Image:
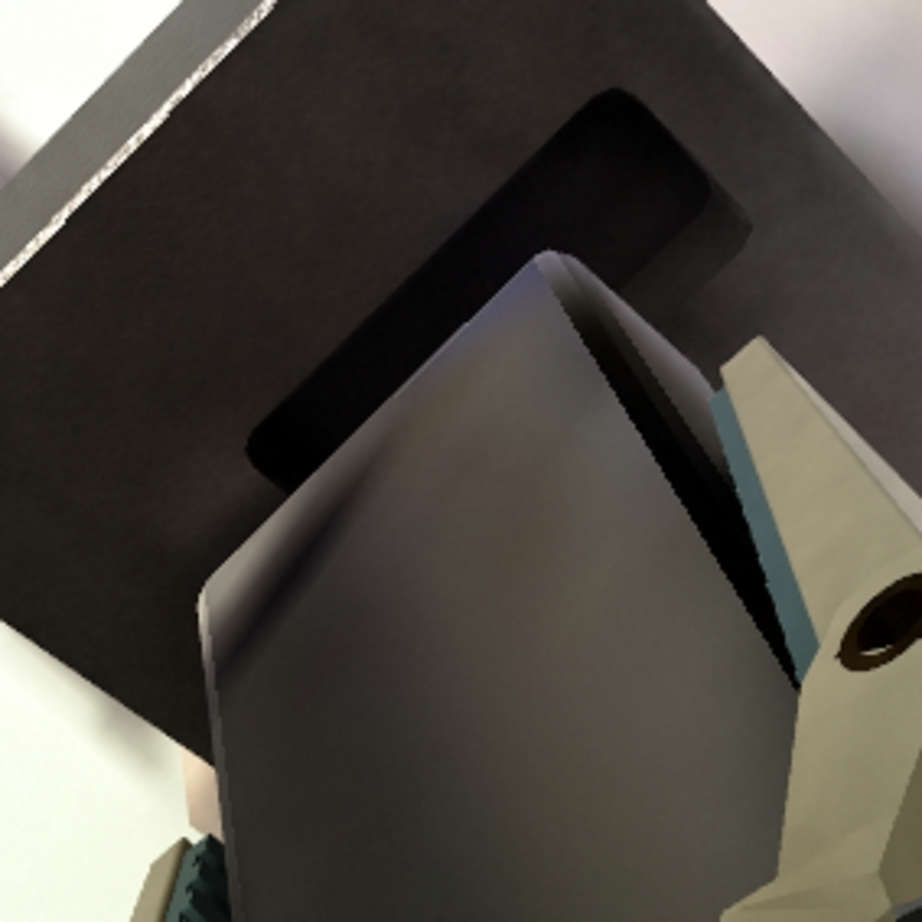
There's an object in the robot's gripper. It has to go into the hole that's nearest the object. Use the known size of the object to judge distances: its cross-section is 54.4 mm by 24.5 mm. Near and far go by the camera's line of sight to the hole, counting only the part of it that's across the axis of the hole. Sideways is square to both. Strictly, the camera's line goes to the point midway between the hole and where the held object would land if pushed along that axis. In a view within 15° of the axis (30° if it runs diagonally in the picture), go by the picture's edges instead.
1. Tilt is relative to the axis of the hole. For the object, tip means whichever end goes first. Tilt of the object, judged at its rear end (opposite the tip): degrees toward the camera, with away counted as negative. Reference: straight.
3°

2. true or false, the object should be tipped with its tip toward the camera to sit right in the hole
true

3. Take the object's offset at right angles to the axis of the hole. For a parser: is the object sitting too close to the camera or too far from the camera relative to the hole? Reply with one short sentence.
It is too far from the camera.

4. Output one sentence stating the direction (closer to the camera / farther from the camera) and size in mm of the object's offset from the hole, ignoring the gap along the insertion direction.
The object is 9.1 mm farther from the camera.

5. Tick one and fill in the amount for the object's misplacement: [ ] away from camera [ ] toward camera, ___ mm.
Away from camera, 9.1 mm

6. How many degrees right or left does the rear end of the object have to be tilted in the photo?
3° right.

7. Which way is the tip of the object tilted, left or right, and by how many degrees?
Right, 3 degrees

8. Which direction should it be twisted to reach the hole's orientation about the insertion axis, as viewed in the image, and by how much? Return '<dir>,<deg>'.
clockwise,2

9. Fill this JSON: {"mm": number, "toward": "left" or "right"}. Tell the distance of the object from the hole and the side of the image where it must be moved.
{"mm": 12.5, "toward": "right"}
